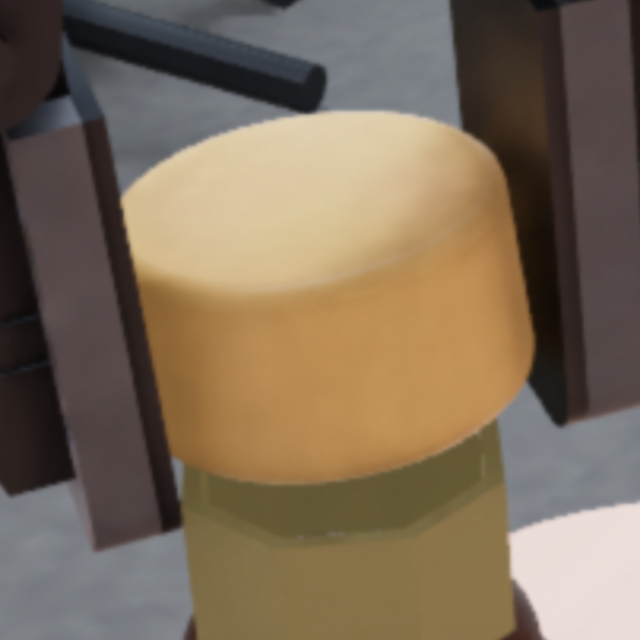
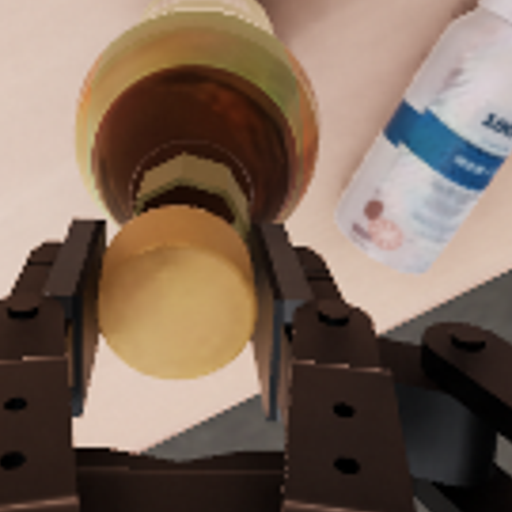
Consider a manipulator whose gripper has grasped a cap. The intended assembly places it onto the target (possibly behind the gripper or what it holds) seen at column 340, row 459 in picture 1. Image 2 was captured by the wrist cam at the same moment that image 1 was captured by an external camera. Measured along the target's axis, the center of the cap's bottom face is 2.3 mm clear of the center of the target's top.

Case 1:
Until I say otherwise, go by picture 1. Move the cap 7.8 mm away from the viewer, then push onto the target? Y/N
No. That move goes the wrong way. Swing the cap's tail end 4° to the right, pivoting on its leading end. Move the cap 7.8 mm toward the viewer. Then slide it straight on.
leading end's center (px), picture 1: (335, 382)
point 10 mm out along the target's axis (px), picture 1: (329, 341)
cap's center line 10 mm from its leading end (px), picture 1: (315, 267)
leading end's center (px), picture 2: (176, 271)
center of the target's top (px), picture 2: (187, 233)
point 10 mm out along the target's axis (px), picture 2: (185, 257)
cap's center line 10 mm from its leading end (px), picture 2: (176, 298)
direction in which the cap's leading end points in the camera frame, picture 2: [-0.02, -0.30, 0.95]
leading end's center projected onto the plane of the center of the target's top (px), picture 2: (177, 265)
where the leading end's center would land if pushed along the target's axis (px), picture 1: (338, 408)
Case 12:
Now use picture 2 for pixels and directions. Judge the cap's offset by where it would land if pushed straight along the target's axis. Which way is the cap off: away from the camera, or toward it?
away
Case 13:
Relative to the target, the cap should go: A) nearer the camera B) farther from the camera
A
